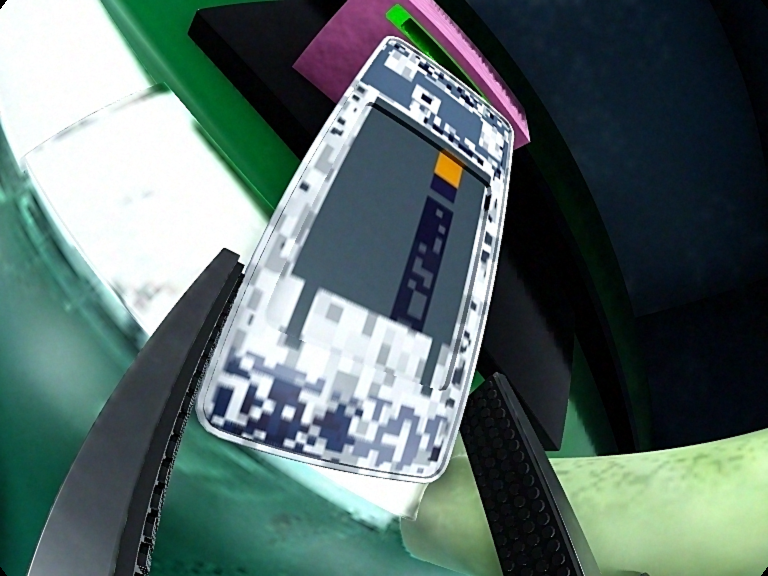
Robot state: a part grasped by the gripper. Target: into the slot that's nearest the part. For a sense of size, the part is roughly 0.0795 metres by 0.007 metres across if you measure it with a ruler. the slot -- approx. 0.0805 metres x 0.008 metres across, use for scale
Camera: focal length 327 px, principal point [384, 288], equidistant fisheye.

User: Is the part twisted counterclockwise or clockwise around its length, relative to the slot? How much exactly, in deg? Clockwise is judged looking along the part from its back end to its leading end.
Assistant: Counterclockwise, 10°
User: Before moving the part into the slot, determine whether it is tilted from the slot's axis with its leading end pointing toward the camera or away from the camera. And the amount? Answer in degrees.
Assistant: Toward, 14°
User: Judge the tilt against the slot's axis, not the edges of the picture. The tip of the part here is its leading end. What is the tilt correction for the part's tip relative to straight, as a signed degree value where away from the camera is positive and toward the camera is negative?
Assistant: +14°
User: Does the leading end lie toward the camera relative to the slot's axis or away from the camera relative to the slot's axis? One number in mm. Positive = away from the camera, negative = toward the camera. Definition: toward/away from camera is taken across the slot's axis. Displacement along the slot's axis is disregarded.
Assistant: -2
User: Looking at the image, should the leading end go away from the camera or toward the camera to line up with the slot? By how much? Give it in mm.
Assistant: Away, 2 mm
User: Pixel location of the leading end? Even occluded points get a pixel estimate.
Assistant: [453, 82]
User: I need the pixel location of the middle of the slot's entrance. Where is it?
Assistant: [455, 75]
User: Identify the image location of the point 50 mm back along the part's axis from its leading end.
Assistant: [432, 147]
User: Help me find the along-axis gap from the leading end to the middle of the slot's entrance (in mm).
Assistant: 20 mm
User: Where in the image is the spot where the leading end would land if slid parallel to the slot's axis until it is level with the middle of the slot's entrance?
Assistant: [457, 71]
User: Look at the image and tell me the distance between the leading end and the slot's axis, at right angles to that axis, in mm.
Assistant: 2 mm
